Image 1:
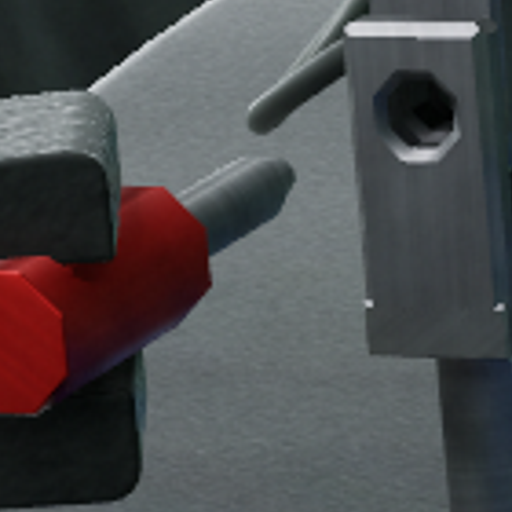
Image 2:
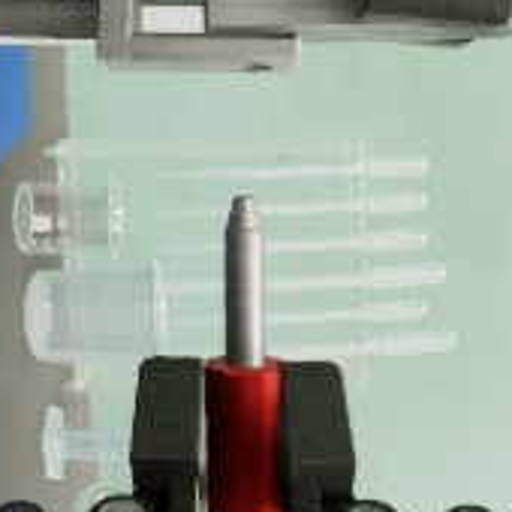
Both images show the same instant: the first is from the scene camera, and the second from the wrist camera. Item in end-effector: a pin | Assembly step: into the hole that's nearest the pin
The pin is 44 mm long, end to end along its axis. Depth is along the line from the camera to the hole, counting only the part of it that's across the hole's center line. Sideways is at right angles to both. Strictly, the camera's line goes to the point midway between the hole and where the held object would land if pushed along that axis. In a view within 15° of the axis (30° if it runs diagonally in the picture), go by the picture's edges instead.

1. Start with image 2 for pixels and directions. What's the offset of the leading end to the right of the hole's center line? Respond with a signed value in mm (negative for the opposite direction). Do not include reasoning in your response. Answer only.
-0.2
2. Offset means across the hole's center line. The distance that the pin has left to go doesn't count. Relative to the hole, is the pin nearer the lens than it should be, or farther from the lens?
Nearer
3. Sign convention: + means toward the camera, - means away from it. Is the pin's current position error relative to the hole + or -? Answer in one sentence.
The error is +.
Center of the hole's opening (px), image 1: (417, 115)
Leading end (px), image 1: (279, 174)
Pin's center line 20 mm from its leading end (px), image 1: (157, 248)
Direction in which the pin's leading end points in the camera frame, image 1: [0.44, -0.31, 0.84]
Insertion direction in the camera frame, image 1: [0.46, -0.30, 0.83]
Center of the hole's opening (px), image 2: (245, 66)
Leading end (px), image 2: (244, 195)
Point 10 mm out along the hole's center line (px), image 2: (245, 142)
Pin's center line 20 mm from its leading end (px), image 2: (244, 350)
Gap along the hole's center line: 16.9 mm
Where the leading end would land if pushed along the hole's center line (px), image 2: (244, 63)
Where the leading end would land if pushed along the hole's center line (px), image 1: (379, 118)
